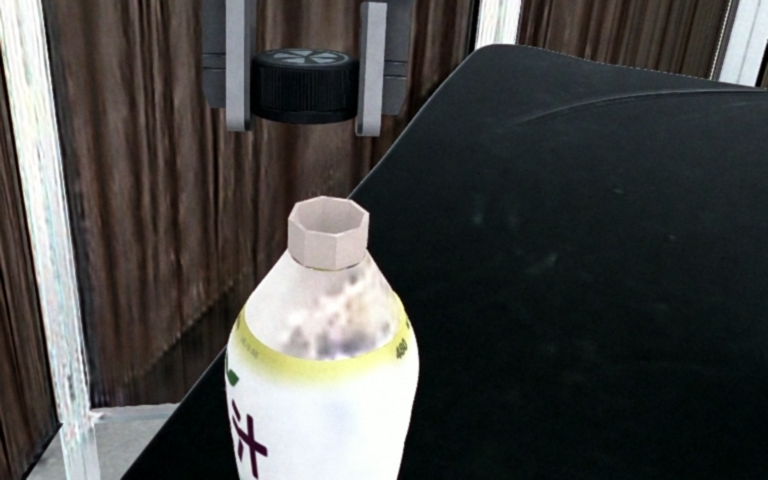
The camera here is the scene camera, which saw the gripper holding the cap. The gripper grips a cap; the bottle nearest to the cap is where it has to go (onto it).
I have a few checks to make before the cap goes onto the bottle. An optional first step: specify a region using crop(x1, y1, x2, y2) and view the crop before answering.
crop(160, 20, 430, 290)
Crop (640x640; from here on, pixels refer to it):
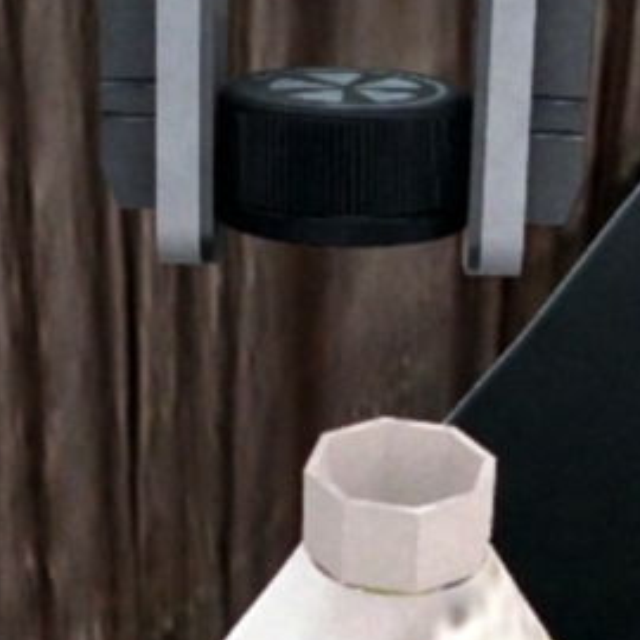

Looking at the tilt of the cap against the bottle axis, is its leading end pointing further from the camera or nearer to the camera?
nearer

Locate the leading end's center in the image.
(344,216)

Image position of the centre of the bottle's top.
(401,463)

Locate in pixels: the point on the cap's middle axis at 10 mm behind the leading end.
(345,136)

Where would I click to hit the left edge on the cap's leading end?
(217,212)

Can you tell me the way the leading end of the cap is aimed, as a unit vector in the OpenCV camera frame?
[-0.04, 0.93, 0.37]

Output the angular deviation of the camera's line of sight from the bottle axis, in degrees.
60

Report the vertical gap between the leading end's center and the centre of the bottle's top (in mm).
35

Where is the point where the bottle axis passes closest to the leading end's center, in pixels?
(410,219)
